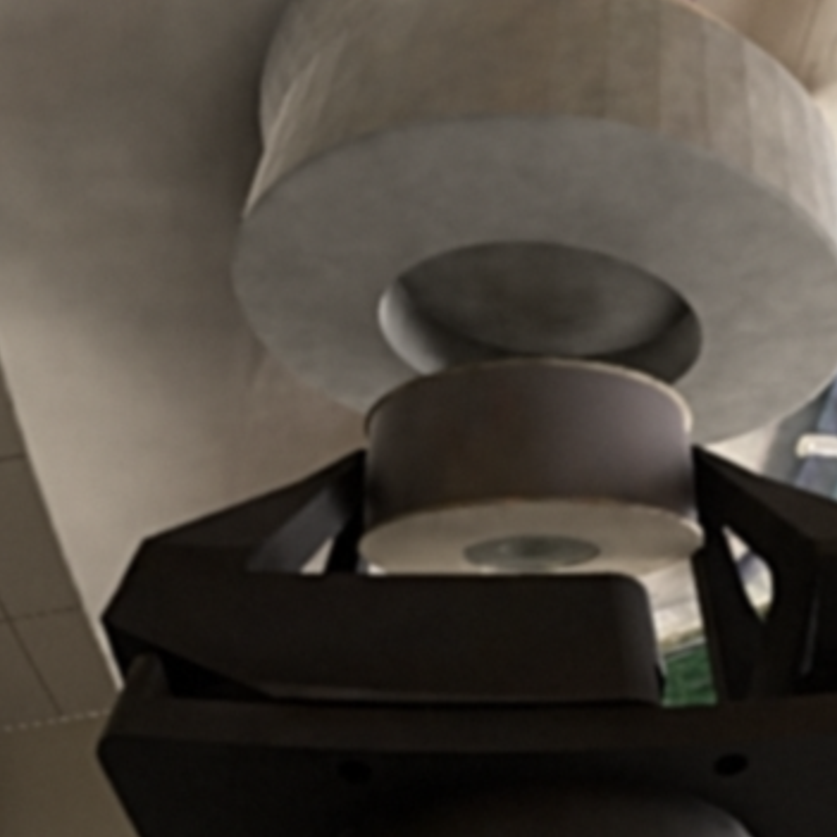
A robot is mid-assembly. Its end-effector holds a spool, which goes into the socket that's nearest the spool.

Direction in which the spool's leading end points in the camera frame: [-0.02, -0.91, 0.41]
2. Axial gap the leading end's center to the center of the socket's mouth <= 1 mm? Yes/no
No
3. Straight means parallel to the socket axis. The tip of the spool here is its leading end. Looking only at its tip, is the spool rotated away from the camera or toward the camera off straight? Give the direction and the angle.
Toward the camera, 2°
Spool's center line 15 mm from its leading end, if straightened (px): x=520, y=498
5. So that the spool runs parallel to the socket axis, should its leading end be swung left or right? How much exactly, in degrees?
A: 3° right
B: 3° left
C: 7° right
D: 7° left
C
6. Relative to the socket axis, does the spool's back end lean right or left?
Right
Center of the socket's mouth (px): x=540, y=338
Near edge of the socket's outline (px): x=550, y=242
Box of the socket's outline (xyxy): [379, 241, 702, 409]
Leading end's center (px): x=527, y=432
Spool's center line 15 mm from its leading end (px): x=529, y=499
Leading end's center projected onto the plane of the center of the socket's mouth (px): x=536, y=347
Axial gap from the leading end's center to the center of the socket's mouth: 20.7 mm
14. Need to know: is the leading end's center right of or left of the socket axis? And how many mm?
0.5 mm left
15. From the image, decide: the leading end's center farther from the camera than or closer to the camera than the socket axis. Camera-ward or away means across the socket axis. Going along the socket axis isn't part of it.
Farther
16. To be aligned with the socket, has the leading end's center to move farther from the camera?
No
